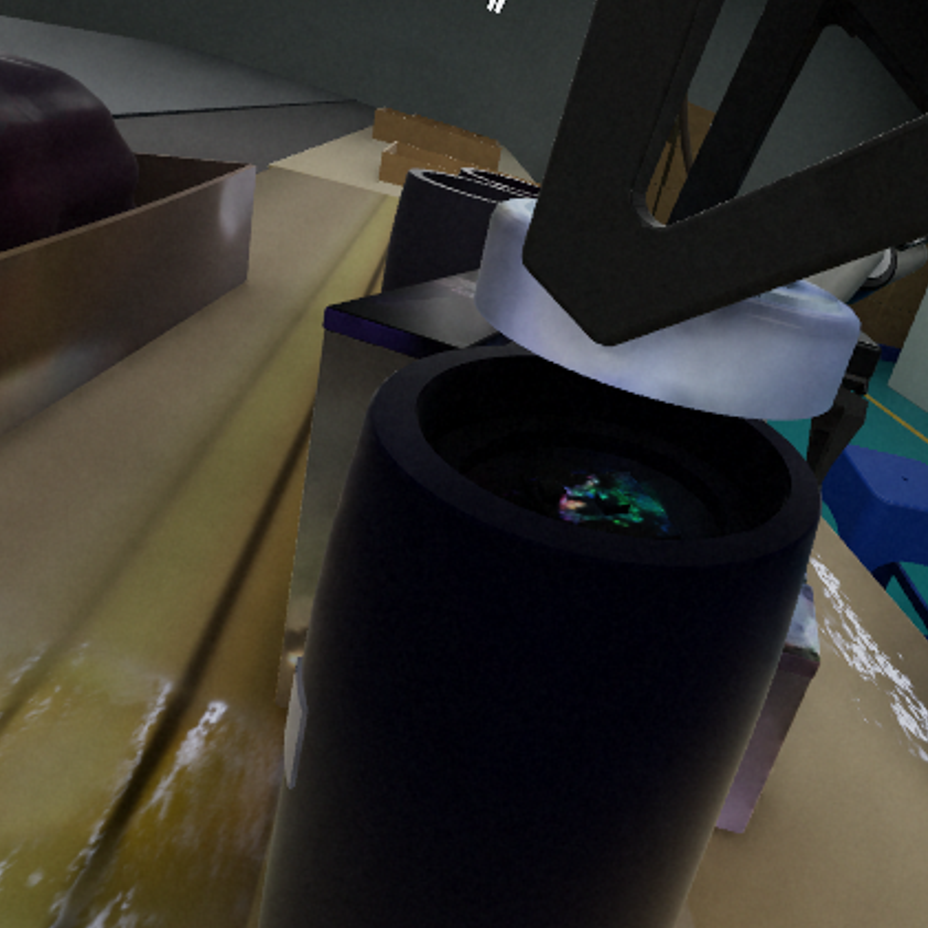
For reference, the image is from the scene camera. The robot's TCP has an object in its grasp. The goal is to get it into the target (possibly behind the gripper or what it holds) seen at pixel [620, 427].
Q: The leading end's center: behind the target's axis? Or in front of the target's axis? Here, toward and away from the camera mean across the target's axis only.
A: behind
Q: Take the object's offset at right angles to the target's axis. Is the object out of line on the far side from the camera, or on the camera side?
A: On the far side from the camera, 1.9 mm.
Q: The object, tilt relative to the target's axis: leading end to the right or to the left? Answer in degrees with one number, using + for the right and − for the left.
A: 0
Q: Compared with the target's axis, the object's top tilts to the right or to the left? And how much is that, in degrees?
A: 0°
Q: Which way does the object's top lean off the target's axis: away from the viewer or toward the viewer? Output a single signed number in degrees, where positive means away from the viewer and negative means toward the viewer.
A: 1
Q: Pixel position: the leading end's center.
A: (665, 339)
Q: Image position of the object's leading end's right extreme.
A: (829, 388)
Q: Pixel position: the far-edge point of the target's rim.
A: (639, 372)
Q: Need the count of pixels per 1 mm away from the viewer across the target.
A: 2.4
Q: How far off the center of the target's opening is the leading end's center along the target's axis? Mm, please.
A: 17.0 mm
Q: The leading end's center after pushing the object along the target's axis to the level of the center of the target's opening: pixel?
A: (638, 428)
